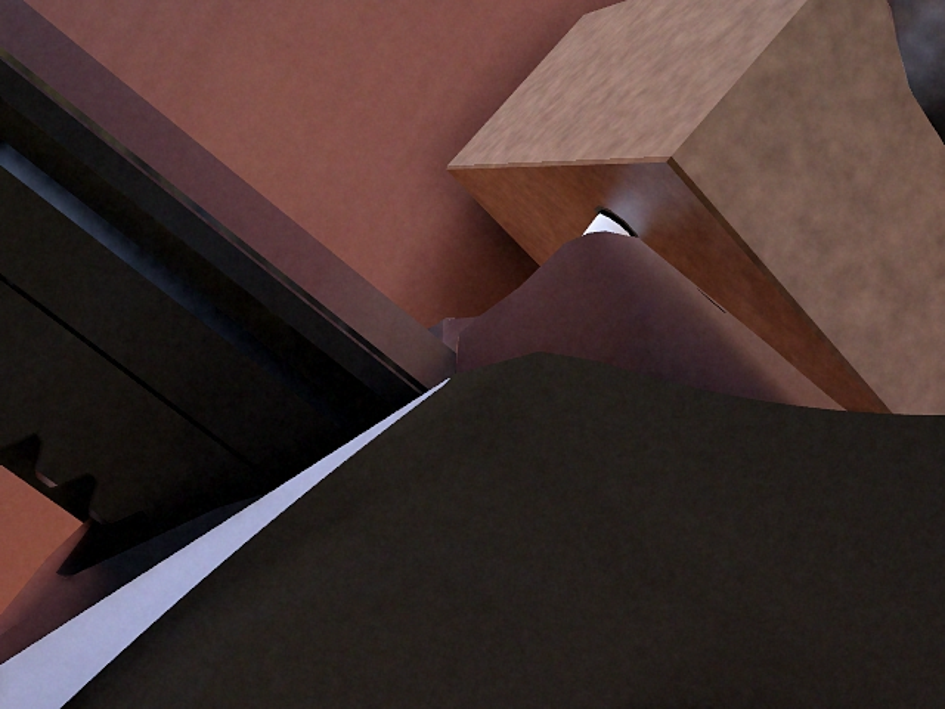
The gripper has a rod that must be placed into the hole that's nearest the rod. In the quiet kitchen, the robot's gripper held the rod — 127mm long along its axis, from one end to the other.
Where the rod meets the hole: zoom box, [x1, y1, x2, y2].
[540, 130, 690, 280]
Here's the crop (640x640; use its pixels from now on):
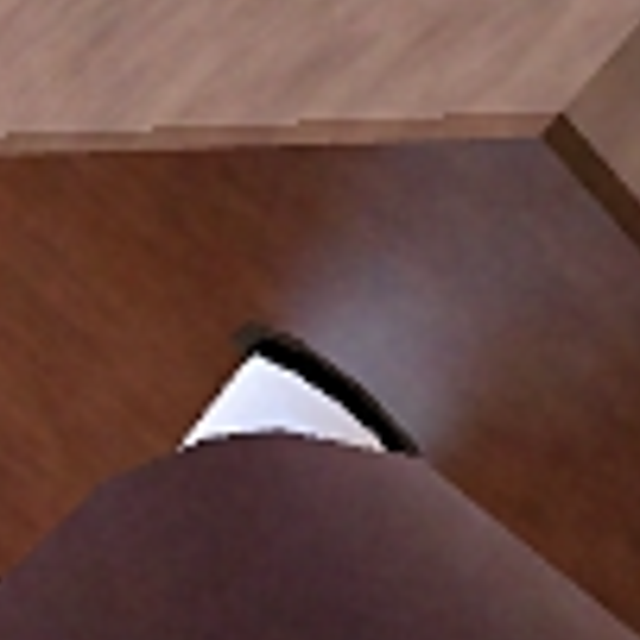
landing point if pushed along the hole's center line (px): (342, 387)
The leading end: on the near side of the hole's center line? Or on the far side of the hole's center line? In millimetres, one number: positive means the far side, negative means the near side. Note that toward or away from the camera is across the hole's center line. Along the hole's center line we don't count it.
-2.4
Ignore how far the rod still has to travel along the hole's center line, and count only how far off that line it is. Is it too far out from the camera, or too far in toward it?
Too far in toward the camera, 2.4 mm.
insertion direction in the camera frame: [0.65, -0.75, 0.11]
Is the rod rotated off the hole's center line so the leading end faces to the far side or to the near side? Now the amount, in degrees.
near side, 5°
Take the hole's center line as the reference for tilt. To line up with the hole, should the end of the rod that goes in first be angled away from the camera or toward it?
away
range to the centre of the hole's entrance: 13.7 cm
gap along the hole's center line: 1.0 mm
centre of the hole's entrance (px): (330, 409)
